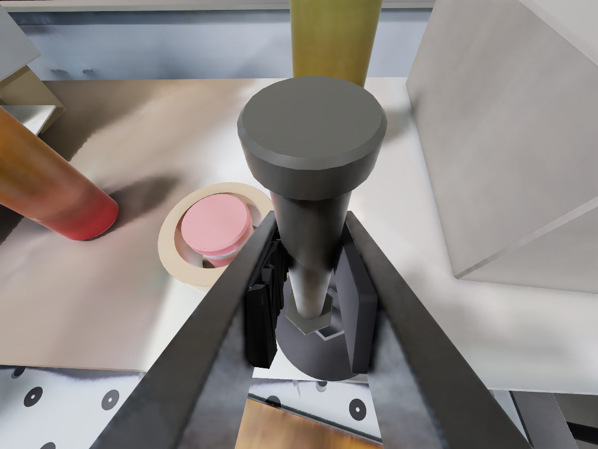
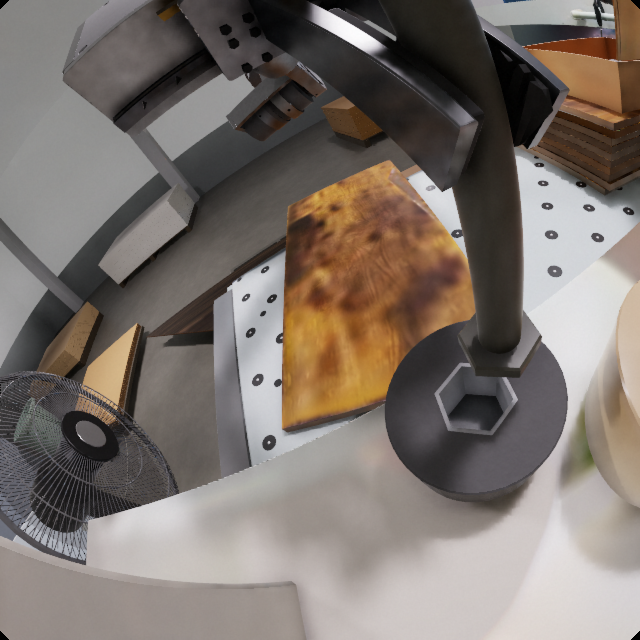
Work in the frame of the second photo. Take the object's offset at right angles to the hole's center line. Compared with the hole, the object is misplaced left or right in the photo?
Right

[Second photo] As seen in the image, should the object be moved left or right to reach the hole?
Left

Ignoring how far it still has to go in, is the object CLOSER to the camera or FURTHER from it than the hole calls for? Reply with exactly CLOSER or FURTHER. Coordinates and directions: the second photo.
FURTHER

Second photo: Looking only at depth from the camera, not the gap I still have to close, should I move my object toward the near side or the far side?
Toward the near side.

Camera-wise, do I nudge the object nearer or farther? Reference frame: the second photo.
nearer
